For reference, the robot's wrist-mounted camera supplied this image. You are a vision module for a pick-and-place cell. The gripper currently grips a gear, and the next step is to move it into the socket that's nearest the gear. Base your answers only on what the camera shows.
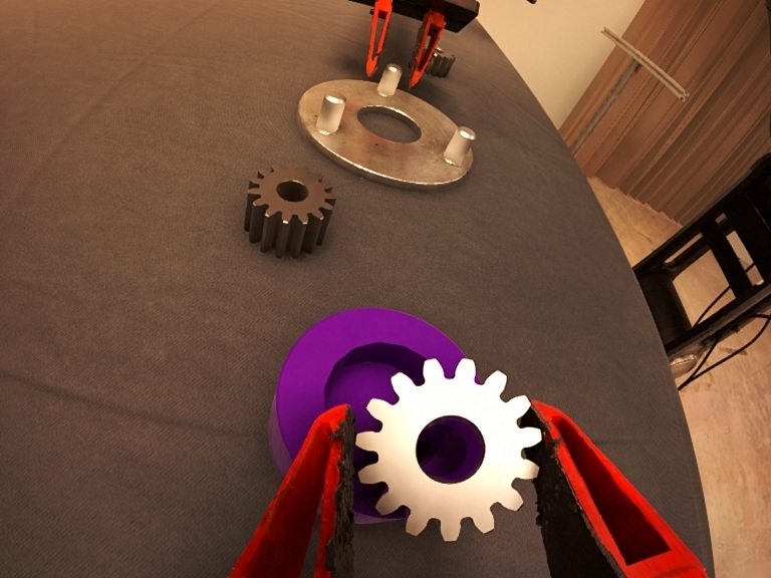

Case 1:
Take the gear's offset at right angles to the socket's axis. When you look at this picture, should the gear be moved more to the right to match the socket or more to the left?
left

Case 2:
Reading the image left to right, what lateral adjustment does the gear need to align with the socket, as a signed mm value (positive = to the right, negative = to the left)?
-10 mm

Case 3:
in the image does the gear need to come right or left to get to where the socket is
left

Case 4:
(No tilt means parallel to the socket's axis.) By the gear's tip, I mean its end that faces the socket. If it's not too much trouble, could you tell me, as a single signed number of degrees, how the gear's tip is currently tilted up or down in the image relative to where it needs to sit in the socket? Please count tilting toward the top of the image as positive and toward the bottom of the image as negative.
+13°

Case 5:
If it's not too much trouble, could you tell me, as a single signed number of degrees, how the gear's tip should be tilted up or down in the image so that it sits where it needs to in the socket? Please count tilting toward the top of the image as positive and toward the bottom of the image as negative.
-13°

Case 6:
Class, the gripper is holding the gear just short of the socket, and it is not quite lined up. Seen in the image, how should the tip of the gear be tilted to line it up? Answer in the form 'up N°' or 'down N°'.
down 13°

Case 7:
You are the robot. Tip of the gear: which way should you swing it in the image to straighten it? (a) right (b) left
b

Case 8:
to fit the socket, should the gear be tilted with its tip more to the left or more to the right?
left

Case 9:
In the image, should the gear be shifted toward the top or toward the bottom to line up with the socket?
Toward the top

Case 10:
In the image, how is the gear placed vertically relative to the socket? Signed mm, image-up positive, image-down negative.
-17 mm
